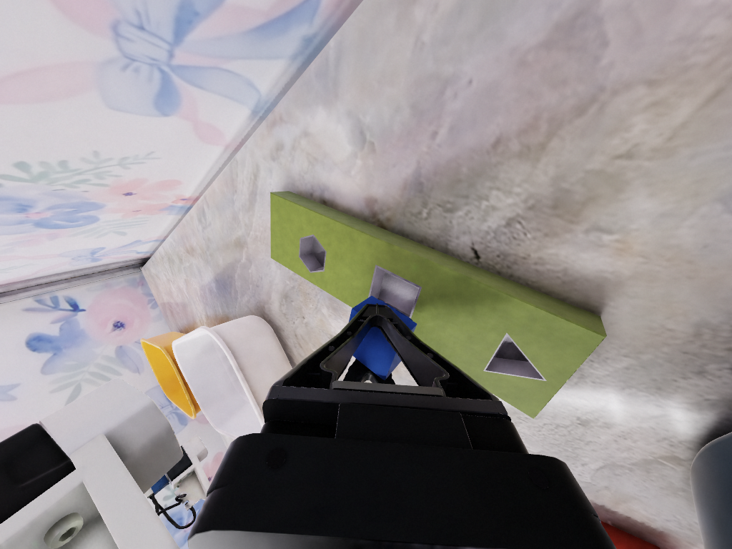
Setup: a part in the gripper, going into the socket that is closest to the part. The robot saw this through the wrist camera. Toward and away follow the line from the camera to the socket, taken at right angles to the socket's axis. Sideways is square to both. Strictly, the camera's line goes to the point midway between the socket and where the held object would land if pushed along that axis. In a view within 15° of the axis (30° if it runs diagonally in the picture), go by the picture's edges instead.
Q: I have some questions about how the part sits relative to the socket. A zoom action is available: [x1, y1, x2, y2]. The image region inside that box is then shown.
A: [340, 250, 500, 410]
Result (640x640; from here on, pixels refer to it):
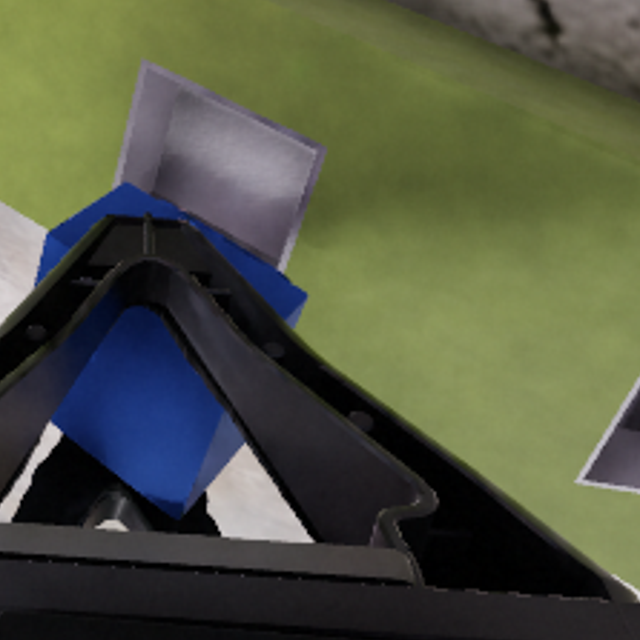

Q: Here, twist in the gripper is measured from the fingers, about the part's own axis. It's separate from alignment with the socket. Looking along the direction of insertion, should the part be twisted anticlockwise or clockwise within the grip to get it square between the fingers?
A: anticlockwise

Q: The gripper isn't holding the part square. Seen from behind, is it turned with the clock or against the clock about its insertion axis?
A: It's turned with the clock.

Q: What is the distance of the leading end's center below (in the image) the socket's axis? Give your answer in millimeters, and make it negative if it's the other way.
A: 13.4

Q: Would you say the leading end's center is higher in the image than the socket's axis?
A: no

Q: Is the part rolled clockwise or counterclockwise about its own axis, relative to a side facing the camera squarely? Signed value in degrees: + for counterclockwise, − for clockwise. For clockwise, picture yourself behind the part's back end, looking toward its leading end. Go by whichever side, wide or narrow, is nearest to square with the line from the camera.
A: 21

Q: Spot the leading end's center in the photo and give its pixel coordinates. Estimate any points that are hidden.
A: x=201, y=299

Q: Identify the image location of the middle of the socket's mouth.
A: x=205, y=188

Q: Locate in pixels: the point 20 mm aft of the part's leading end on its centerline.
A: x=128, y=365

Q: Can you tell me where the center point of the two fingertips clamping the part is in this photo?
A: x=131, y=343

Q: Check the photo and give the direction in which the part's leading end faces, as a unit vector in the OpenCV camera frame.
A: [0.59, -0.31, 0.75]

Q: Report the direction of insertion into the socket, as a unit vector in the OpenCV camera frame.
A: [0.58, -0.30, 0.76]

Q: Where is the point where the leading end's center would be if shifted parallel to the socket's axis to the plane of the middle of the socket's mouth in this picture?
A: x=254, y=251

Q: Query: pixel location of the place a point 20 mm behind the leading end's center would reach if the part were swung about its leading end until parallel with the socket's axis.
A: x=130, y=364
